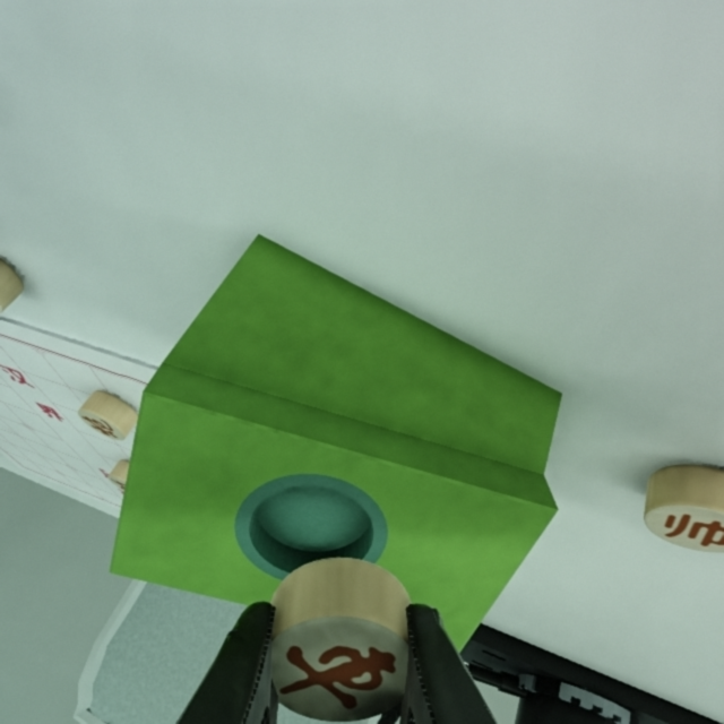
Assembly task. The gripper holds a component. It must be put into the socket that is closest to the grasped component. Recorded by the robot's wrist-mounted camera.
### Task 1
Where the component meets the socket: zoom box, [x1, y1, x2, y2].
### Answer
[160, 320, 550, 710]
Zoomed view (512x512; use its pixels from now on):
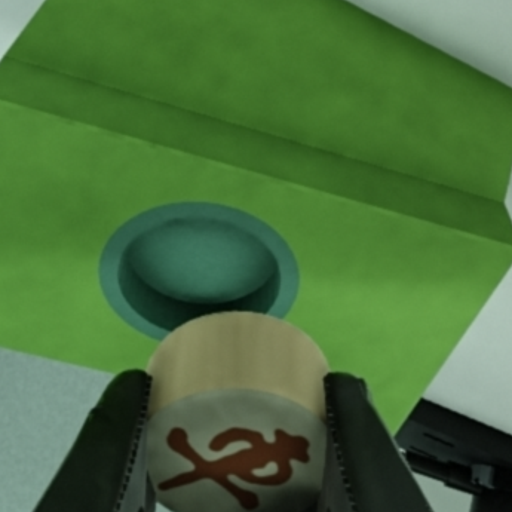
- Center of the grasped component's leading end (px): (238, 377)
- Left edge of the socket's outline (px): (117, 273)
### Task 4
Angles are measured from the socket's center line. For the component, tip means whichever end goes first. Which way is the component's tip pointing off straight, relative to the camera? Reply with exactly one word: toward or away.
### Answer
away
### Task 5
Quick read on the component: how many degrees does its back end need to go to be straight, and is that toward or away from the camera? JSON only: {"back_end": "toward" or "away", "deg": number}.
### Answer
{"back_end": "away", "deg": 4}
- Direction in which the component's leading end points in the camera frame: [0.00, -0.42, 0.91]
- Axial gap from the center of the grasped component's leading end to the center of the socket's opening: 24.1 mm
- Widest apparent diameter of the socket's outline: 163 px
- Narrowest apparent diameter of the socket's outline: 118 px
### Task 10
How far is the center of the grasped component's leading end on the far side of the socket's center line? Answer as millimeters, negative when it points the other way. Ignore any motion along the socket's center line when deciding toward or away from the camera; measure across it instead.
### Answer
-7.5
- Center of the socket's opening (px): (199, 279)
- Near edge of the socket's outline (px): (203, 217)
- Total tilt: 4°
